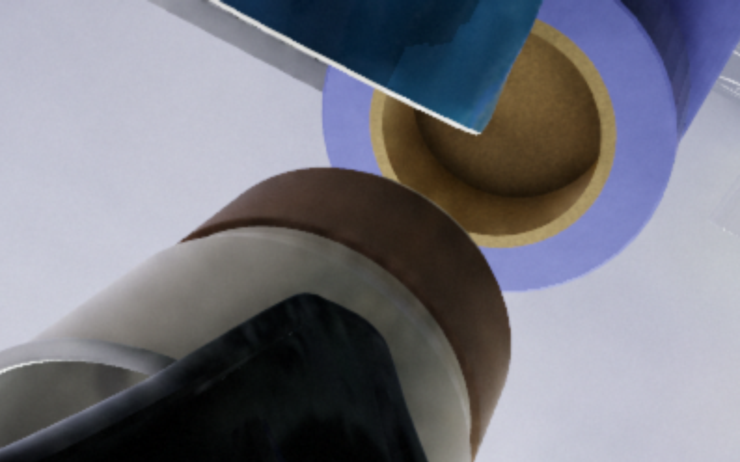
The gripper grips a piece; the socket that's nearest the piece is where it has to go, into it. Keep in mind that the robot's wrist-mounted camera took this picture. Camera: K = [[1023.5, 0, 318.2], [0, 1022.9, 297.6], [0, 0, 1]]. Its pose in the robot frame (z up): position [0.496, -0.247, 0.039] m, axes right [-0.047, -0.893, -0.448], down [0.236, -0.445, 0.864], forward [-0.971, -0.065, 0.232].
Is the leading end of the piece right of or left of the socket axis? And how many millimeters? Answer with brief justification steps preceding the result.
Leading end at (356, 311), socket at (487, 134)
Gap along the axis ≈ 132.5 mm
Pushed straight in, it lands at (504, 108)
Its miss has a component of 14.9 px right
Scale that way ≈ 3.15 px/mm
Offset = 14.9 / 3.15 = 4.7 mm
=> 4.7 mm right
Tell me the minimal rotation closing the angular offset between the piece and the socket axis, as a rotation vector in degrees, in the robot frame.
[0, -2, 0]
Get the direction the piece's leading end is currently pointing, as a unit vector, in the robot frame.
[-0.91, -0.19, -0.36]
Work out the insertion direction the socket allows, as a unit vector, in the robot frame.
[-0.90, -0.18, -0.39]
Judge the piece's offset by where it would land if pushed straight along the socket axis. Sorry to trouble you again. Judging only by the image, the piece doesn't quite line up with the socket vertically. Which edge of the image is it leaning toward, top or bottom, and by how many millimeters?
Top, 9.3 mm
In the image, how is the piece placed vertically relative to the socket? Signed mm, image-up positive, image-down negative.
+9.3 mm
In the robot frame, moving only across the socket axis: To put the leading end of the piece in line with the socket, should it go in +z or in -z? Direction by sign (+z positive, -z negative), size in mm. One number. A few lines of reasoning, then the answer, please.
Move right ≈ -4.7 mm, along [0.32, -0.89, -0.33]
Move down in the image ≈ 9.3 mm, along [-0.29, -0.42, 0.86]
z: -4.7 × -0.33 + 9.3 × 0.86 = 9.5 mm
=> 9.5
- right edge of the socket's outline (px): (600, 150)
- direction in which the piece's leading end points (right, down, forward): [0.38, -0.44, 0.81]
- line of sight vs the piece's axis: 35 deg
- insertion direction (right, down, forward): [0.38, -0.47, 0.80]
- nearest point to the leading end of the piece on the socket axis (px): (334, 344)
